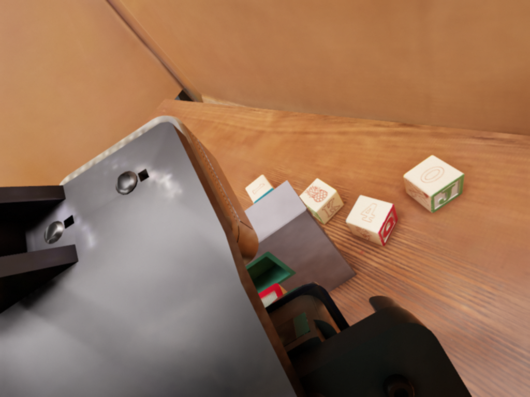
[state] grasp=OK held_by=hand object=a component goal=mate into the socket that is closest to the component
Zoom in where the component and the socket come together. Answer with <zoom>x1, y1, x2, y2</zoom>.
<zoom>170, 230, 300, 360</zoom>
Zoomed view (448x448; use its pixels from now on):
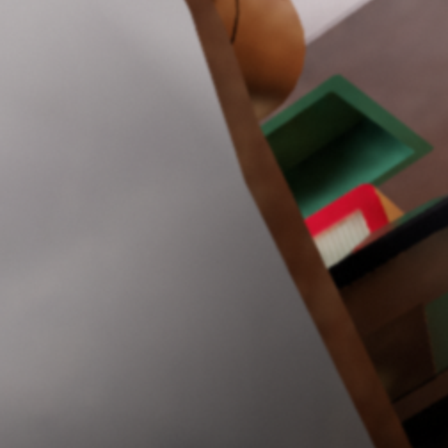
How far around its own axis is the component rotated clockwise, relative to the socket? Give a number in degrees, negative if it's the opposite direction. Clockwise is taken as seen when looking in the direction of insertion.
4.4
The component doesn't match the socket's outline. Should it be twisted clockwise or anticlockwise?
anticlockwise
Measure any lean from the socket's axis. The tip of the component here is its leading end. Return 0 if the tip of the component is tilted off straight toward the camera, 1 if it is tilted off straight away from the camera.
1
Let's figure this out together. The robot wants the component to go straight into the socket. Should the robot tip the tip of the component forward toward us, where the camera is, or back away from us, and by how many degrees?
Forward toward us, 3.1 degrees.
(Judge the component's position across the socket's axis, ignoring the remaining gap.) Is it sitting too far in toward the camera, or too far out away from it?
Too far in toward the camera
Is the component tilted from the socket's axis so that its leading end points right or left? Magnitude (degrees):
right, 0.5°
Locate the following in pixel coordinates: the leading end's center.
(335, 251)
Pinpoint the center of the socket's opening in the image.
(304, 172)
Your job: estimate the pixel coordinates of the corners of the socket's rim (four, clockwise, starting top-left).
(179, 195), (331, 90), (415, 152), (281, 241)
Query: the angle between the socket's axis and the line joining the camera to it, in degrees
61.2°
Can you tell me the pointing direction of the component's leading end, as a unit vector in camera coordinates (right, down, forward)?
[-0.32, -0.59, 0.74]
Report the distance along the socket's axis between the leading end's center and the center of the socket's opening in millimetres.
18.2 mm
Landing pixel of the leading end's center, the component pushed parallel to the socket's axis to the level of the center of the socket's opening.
(302, 165)
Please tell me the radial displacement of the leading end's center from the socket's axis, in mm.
2.7 mm
